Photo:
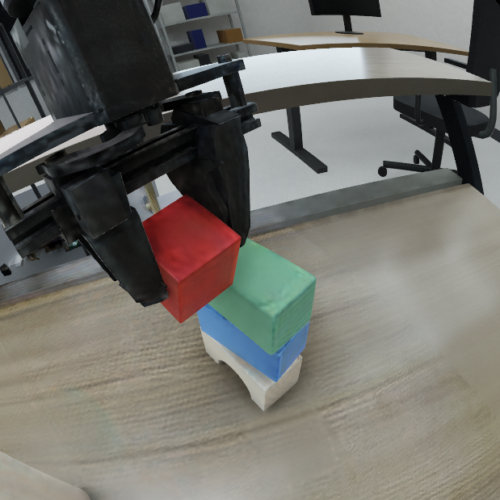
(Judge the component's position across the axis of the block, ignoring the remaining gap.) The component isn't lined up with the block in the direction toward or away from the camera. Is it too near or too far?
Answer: Too near
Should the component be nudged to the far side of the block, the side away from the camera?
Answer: Yes
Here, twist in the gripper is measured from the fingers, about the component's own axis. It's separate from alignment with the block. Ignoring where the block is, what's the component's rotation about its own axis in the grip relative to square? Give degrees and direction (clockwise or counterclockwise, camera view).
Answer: 1.9° counterclockwise
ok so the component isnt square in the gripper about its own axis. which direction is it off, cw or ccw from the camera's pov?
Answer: ccw
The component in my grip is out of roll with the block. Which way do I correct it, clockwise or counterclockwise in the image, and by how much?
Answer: Clockwise, by 2.1°.
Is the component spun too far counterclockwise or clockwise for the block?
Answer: Counterclockwise
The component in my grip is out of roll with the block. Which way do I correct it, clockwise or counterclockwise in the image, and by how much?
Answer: Clockwise, by 2.1°.
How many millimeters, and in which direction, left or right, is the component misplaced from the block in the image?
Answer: 27.6 mm, left
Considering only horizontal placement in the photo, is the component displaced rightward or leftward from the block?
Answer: It's displaced leftward.
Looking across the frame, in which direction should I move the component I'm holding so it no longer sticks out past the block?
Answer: To the right.
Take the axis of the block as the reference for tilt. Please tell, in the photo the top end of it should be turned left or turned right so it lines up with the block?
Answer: left
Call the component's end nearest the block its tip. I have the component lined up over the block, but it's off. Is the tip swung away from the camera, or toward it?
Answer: Away from the camera.
